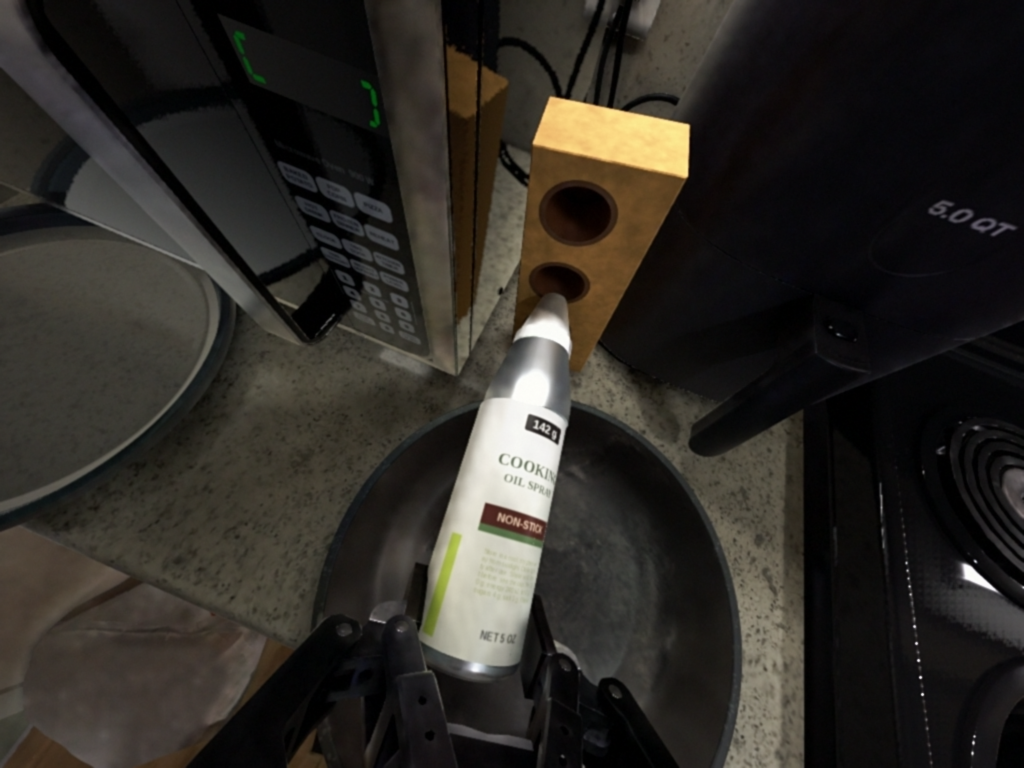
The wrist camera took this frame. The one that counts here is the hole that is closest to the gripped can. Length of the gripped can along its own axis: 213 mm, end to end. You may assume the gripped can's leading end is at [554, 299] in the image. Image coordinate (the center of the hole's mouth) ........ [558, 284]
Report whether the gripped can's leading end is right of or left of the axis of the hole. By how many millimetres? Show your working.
Leading end at [554, 299], hole at [558, 284]
Gap along the axis ≈ 6.6 mm
Pushed straight in, it lands at [556, 292]
Its miss has a component of 0.3 px left
Scale that way ≈ 1.39 px/mm
Offset = 0.3 / 1.39 = 0.2 mm
Final answer: left, 0.2 mm
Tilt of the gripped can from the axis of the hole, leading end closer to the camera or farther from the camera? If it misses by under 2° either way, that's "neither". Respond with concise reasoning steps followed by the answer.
Leading end at [554, 299]
50 mm back along its center line: [539, 357]
If it were straight, that would be at [540, 357]
The difference has a component of 0.1 px closer to the camera
At about 0.76 px/mm, that's 0.1 / 0.76 = 0.1 mm
Its tail end leans asin(0.1 / 50) = 0° that way
Final answer: neither
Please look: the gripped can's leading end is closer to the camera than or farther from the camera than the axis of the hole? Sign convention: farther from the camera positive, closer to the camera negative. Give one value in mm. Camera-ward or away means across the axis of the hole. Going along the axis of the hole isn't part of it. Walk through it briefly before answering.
Leading end at [554, 299], hole at [558, 284]
Gap along the axis ≈ 6.6 mm
Pushed straight in, it lands at [556, 292]
Its miss has a component of 8.7 px farther from the camera
Scale that way ≈ 0.97 px/mm
Offset = 8.7 / 0.97 = 9.0 mm
Final answer: +9.0
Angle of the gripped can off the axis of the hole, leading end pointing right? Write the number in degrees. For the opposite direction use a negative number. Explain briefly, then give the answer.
Leading end at [554, 299]
50 mm back along its center line: [539, 357]
If it were straight, that would be at [540, 357]
The difference has a component of 0.9 px left
At about 1.52 px/mm, that's 0.9 / 1.52 = 0.6 mm
Its tail end leans asin(0.6 / 50) = 1° that way, so its leading end points right
Final answer: +1
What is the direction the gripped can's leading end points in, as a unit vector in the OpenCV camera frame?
[0.25, -0.87, 0.42]
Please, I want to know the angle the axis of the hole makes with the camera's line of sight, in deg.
48°
